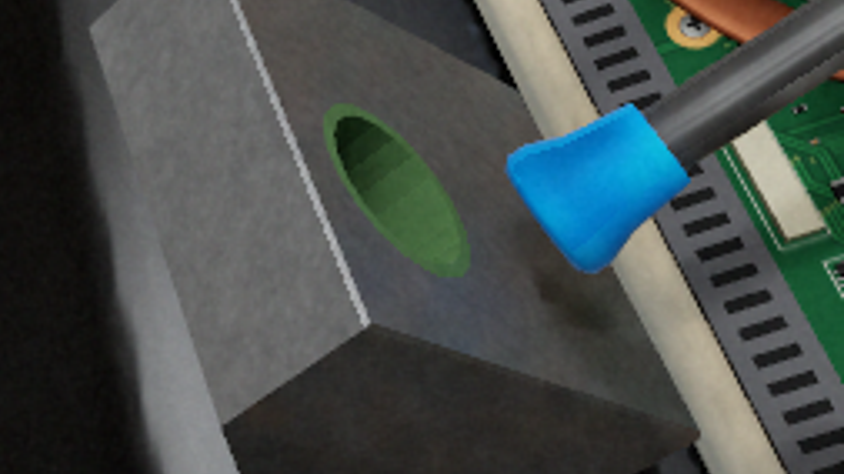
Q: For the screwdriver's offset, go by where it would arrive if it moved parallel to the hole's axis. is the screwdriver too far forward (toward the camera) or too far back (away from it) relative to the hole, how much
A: too far back, 4.4 mm

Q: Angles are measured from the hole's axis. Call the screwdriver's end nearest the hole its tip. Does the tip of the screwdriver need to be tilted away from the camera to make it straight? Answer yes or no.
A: yes

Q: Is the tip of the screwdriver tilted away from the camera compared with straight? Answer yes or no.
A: no

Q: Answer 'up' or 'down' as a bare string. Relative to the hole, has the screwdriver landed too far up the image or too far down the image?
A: down
